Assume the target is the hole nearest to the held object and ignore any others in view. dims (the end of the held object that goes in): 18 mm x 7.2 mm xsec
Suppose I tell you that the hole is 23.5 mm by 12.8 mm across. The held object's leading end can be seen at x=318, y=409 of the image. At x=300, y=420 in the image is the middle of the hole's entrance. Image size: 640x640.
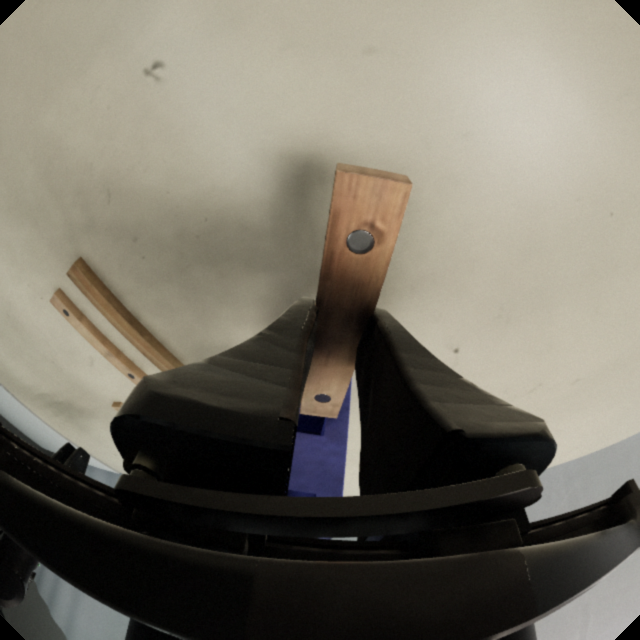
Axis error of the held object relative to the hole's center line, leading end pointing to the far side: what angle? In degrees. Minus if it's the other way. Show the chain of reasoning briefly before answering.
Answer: If it were straight, the held object would be seen about 29° from end-on
It's seen about 29° from end-on
Its rear end leans 29 - 29 = 0°
Answer: 0

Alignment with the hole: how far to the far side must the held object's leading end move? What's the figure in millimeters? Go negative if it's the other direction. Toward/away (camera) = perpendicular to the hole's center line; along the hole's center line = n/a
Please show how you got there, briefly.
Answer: Leading end at x=318, y=409, hole at x=300, y=420
Gap along the axis ≈ 2.1 mm
Pushed straight in, it lands at x=318, y=412
Its miss has a component of 11.2 px to the far side
Scale that way ≈ 1.82 px/mm
Offset = 11.2 / 1.82 = 6.2 mm
Answer: -6.2

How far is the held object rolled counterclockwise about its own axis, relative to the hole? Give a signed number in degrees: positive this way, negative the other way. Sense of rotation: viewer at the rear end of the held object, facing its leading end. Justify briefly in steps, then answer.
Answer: Across its leading end, its midline runs from x=300, y=407 to x=337, y=412
Matched to the hole, that would run from x=300, y=406 to x=337, y=412
So it's rolled about 2° counterclockwise
Answer: 2
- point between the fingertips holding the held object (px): x=337, y=330
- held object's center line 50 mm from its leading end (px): x=334, y=340
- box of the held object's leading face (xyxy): [299, 401, 337, 418]
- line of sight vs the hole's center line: 27 degrees
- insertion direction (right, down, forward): [-0.11, 0.72, 0.69]
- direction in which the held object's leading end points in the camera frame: [-0.12, 0.71, 0.69]
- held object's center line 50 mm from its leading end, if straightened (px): x=334, y=340
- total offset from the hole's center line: 9.7 mm
